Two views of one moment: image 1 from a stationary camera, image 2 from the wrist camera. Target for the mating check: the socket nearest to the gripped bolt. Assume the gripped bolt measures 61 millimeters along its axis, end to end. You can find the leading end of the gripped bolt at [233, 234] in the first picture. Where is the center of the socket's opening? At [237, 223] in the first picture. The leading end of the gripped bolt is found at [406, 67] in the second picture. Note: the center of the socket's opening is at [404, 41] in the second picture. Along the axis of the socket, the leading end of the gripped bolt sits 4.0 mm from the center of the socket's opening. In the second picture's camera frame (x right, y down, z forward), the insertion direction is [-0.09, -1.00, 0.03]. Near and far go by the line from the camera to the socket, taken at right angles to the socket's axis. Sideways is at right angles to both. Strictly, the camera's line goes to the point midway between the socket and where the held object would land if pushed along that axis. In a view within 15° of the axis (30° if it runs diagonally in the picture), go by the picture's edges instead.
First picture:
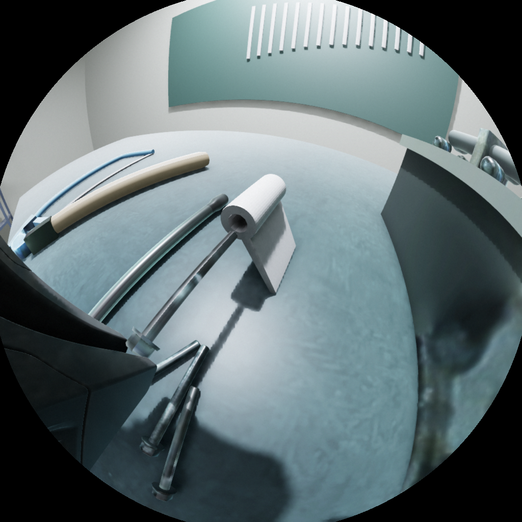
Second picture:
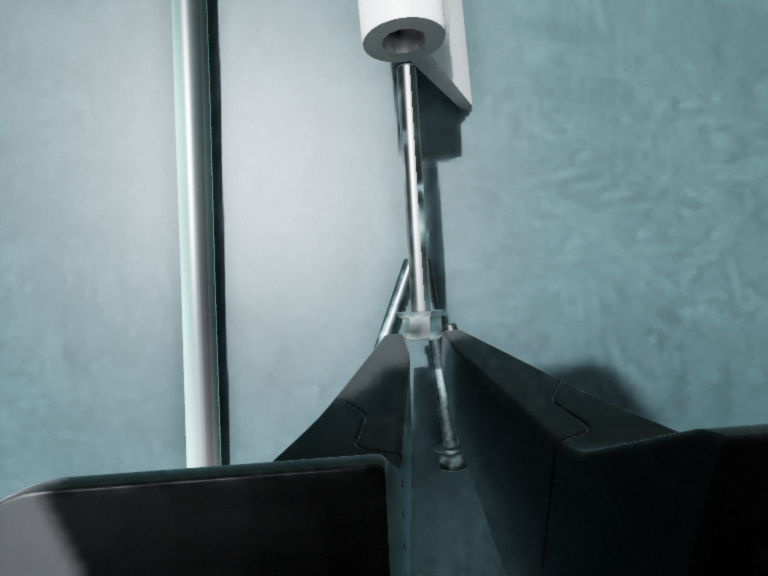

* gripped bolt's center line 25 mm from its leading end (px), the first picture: [199, 272]
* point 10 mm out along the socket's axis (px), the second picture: [408, 87]
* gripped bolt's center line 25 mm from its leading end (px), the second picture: [412, 178]
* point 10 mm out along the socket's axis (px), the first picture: [226, 236]
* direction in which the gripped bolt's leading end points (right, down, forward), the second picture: [-0.06, -1.00, 0.03]
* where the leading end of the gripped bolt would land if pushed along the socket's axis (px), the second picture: [404, 49]

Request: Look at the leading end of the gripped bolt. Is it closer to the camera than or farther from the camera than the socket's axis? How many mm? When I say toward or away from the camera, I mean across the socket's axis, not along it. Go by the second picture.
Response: 3.2 mm farther

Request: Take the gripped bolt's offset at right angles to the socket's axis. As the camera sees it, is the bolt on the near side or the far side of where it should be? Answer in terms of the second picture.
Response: the far side

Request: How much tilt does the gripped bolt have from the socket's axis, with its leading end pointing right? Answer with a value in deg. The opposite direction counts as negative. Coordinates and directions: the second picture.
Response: +2
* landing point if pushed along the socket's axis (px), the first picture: [238, 229]

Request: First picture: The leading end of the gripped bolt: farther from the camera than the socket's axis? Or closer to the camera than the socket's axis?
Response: farther
